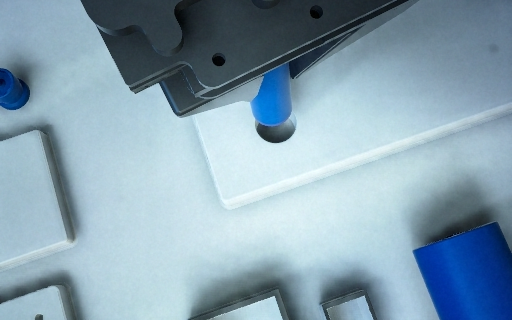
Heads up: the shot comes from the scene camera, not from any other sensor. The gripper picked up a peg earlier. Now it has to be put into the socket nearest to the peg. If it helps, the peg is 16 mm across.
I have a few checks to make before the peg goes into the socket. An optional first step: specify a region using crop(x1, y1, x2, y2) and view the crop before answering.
crop(220, 60, 330, 170)
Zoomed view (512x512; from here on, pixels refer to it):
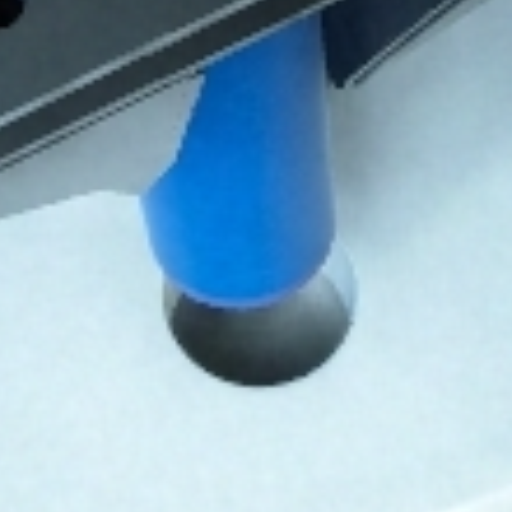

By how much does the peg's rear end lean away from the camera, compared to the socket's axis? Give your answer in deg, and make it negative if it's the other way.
7

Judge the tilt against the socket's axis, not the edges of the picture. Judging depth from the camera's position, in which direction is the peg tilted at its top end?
Away from the camera's position

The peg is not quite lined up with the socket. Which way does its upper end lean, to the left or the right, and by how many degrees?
To the left, 3°

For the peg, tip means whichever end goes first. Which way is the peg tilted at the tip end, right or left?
Right

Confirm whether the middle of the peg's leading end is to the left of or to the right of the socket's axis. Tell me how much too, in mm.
left, 1 mm

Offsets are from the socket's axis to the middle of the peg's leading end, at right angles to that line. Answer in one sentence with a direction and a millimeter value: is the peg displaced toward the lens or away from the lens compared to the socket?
It is displaced 4 mm away from the lens.
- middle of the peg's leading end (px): (241, 224)
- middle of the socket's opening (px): (259, 292)
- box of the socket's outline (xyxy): [163, 201, 355, 385]
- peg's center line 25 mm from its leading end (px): (220, 84)
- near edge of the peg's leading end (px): (243, 311)
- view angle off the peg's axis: 25°
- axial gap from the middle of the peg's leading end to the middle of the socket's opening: 8 mm
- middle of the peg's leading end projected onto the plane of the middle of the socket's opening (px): (242, 253)
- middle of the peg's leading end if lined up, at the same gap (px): (259, 265)
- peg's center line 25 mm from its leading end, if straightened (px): (238, 121)
